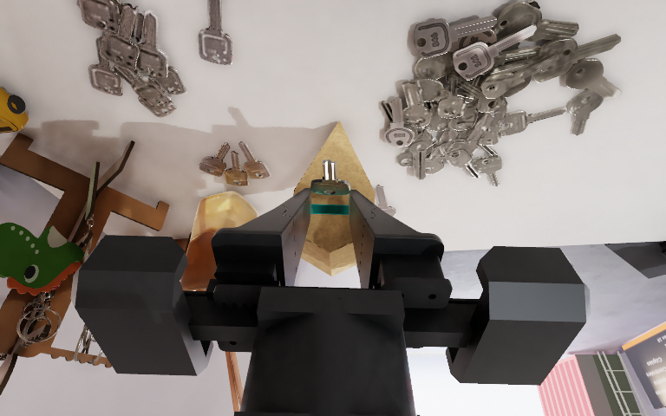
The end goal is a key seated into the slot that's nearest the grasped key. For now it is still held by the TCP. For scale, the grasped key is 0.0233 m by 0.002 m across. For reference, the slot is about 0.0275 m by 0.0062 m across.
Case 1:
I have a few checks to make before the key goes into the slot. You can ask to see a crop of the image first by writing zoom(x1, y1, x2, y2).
zoom(250, 90, 410, 250)
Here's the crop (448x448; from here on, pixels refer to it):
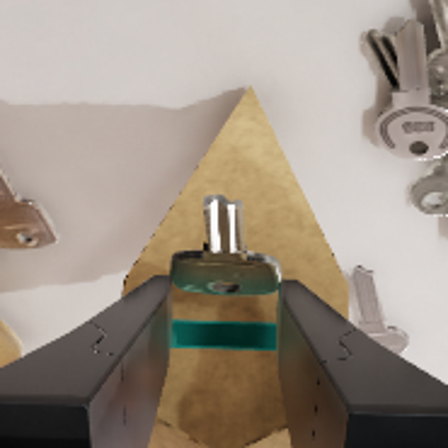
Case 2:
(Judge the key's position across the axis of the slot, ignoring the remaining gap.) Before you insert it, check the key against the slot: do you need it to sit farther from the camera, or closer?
Closer
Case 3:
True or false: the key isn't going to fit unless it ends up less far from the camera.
True
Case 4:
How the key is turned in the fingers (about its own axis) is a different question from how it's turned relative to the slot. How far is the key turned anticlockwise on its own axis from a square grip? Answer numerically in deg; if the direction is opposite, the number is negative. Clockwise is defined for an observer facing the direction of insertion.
-2
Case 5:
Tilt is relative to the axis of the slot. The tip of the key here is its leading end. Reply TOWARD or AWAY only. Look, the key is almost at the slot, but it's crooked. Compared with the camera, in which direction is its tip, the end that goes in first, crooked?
AWAY
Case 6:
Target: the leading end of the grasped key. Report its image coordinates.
[227, 292]
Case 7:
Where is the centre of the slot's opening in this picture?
[231, 335]
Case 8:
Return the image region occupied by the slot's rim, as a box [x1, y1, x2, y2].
[169, 322, 292, 348]
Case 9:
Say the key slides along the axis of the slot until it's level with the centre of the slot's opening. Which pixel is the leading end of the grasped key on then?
[229, 327]
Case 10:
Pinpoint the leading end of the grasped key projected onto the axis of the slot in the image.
[228, 299]
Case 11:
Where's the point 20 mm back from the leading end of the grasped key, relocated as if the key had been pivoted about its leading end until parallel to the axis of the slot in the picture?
[222, 232]
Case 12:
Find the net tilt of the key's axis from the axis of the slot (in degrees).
16
